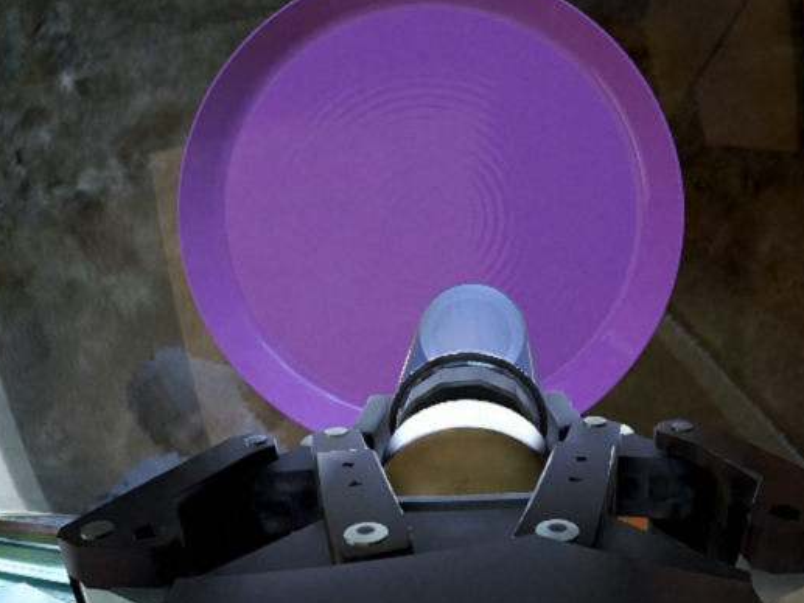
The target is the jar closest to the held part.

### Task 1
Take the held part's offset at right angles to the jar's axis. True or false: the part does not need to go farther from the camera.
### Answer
True
